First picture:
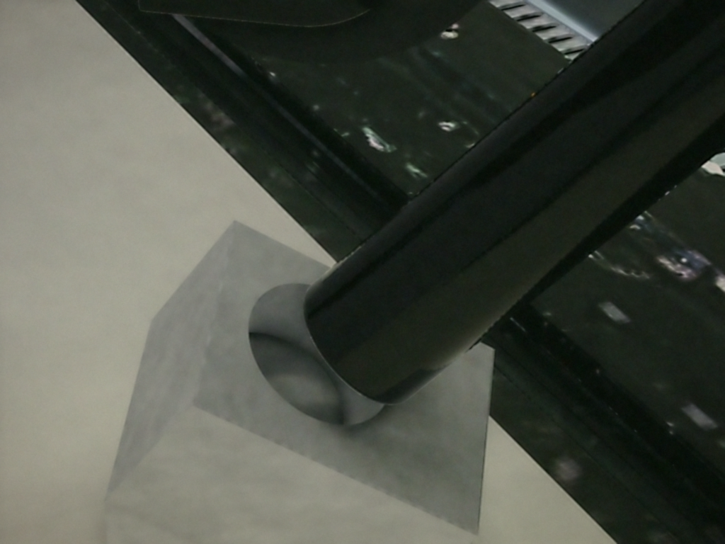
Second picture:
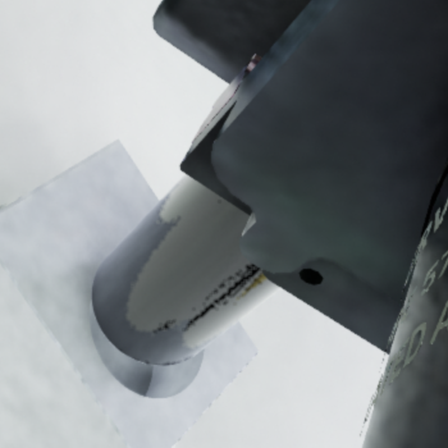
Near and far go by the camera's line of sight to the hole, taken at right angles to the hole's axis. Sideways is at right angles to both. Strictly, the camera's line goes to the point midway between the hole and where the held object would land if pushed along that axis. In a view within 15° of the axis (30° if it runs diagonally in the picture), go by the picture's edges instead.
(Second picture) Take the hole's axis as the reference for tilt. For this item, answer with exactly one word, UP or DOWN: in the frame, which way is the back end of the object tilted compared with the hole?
UP
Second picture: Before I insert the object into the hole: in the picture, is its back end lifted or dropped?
Lifted
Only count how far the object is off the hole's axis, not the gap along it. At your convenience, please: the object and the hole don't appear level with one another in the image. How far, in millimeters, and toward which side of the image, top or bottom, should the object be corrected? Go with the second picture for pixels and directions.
Toward the bottom, 5.2 mm
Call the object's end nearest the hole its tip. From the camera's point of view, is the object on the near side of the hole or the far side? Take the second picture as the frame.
The near side.
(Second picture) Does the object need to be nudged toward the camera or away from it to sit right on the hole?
Away from it
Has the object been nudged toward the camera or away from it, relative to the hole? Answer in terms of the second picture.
Toward it
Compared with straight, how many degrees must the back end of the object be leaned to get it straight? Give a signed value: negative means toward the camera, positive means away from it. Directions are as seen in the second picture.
+14°
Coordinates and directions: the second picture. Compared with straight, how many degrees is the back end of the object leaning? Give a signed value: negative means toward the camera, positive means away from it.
-14°
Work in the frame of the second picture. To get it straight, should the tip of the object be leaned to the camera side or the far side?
Lean it 14° to the camera side.
